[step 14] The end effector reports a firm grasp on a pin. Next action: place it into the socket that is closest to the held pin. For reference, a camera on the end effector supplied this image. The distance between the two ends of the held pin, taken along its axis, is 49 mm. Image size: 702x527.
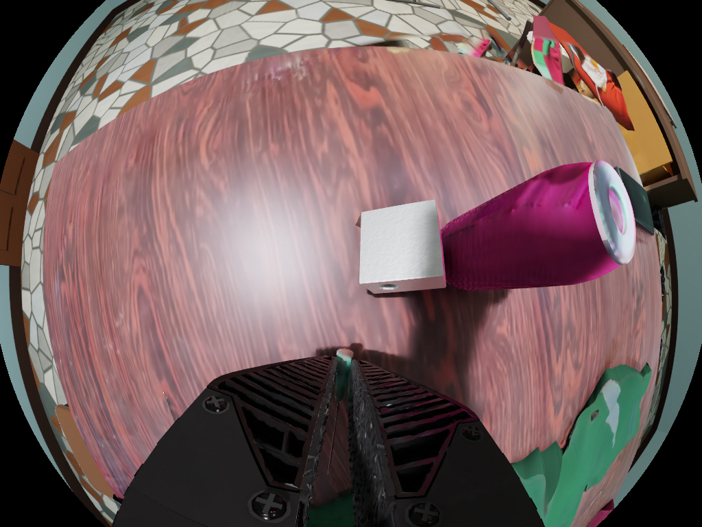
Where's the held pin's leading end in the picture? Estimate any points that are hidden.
[345, 352]
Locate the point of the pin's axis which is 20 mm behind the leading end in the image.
[339, 399]
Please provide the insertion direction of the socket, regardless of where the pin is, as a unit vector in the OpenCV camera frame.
[0.04, -0.94, 0.35]
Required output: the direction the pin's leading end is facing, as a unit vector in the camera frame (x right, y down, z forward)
[0.10, -0.68, 0.73]
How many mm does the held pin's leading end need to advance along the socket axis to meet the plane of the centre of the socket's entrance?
28 mm
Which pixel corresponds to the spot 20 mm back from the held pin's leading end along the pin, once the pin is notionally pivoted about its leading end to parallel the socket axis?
[343, 400]
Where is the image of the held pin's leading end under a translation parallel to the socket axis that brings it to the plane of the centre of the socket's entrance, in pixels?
[347, 285]
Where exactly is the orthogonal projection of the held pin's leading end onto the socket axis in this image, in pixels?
[387, 353]
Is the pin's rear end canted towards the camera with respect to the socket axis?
Yes
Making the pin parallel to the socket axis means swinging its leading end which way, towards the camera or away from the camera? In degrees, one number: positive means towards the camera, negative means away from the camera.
27
